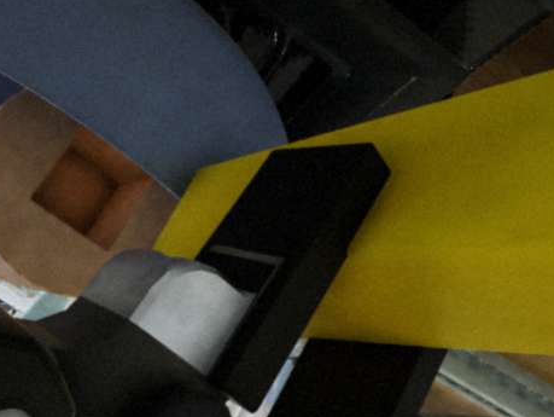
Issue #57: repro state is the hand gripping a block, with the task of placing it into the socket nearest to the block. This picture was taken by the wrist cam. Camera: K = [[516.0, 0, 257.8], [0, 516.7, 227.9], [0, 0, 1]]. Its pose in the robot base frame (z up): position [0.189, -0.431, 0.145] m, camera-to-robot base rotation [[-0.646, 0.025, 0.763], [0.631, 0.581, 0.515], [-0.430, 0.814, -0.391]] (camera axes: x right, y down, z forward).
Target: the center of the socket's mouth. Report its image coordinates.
[97, 187]

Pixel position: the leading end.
[209, 251]

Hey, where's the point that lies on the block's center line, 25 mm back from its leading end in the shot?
[295, 242]

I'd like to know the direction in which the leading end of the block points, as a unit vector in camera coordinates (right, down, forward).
[-0.72, 0.10, 0.69]

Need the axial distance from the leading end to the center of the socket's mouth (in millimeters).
53

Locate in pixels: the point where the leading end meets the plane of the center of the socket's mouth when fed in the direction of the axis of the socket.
[108, 249]

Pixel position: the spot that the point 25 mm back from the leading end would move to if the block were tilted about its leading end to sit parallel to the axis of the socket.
[286, 252]

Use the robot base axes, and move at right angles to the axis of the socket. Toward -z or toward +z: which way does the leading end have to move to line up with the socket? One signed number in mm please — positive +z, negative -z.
-13

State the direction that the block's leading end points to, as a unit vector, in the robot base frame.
[0.99, -0.04, 0.12]

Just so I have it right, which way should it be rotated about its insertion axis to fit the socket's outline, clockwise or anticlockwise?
Anticlockwise

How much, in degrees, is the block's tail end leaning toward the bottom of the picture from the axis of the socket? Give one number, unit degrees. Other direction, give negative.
-4

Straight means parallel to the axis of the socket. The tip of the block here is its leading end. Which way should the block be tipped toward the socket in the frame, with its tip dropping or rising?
rising

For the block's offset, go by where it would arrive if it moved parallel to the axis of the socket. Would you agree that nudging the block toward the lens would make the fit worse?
No

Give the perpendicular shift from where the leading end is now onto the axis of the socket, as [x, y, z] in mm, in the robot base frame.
[0.0, -13.6, -13.4]

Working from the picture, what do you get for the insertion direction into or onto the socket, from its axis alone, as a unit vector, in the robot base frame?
[1.00, 0.00, 0.00]

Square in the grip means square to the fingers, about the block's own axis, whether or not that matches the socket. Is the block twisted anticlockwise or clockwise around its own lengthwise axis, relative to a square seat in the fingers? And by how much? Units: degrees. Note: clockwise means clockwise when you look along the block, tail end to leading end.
1° anticlockwise

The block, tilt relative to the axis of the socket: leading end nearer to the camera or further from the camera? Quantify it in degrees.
6° nearer

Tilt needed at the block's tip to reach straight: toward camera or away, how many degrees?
Away, 6°
